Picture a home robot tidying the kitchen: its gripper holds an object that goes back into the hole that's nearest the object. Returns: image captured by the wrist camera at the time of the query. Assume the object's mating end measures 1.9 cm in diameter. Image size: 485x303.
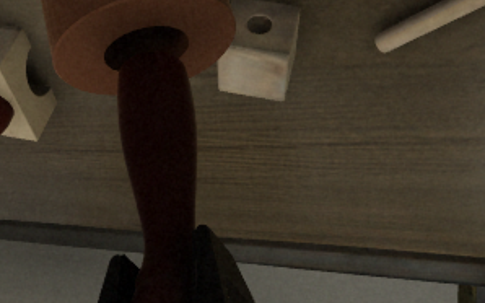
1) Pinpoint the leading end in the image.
(152, 74)
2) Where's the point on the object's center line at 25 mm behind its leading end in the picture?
(159, 151)
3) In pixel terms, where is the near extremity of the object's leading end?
(147, 49)
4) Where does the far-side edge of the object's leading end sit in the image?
(157, 96)
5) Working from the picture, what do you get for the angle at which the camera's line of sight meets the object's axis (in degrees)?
47
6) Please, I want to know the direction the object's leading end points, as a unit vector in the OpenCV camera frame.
[-0.12, -0.78, 0.61]
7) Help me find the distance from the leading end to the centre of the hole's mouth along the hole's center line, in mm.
6.8
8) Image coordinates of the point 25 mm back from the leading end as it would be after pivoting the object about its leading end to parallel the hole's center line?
(174, 162)
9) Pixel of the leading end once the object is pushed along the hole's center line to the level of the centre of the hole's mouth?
(146, 51)
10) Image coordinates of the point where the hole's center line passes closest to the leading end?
(152, 73)
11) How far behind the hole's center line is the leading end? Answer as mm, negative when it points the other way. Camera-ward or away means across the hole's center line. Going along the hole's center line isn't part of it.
0.4
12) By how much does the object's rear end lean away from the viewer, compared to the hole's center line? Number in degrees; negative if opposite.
-16
